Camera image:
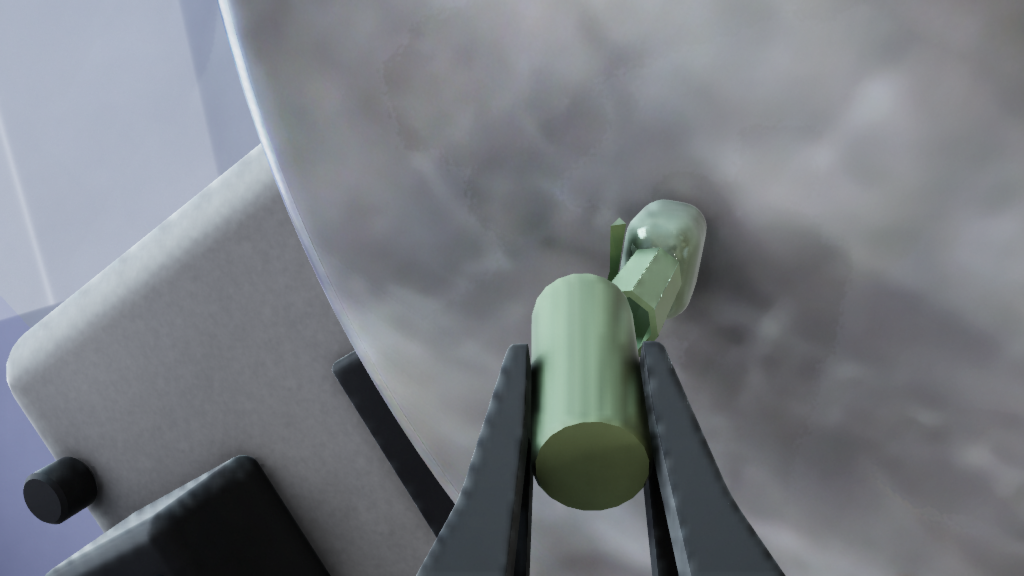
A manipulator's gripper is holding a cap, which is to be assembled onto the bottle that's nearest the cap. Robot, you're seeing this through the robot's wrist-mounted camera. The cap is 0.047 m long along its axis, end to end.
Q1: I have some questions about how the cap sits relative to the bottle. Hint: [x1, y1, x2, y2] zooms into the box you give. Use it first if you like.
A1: [410, 180, 710, 480]
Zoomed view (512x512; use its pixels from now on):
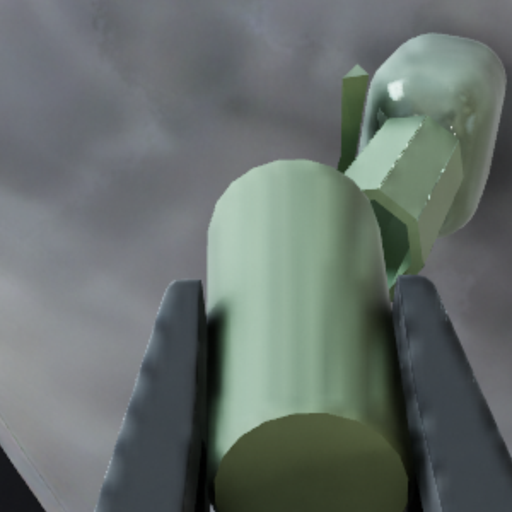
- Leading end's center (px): [292, 234]
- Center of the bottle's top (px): [361, 247]
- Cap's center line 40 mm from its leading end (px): [307, 441]
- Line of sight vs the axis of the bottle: 21°
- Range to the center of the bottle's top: 16.1 cm
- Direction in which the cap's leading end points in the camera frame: [0.05, -0.45, 0.89]
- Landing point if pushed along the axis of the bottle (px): [306, 216]
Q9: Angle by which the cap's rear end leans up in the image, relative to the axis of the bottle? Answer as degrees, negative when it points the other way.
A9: -10
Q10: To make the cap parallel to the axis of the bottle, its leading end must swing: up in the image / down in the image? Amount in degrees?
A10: Down, 10°
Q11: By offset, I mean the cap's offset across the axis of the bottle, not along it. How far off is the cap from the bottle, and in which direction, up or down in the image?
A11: 3 mm up
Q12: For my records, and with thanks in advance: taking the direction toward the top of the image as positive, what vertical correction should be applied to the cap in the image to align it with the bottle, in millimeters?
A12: -3 mm
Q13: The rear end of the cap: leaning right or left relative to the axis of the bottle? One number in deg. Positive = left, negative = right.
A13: -15
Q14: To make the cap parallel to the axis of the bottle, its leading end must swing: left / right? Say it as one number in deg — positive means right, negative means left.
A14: 15
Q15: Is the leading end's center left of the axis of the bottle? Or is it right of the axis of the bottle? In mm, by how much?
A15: Left, 7 mm
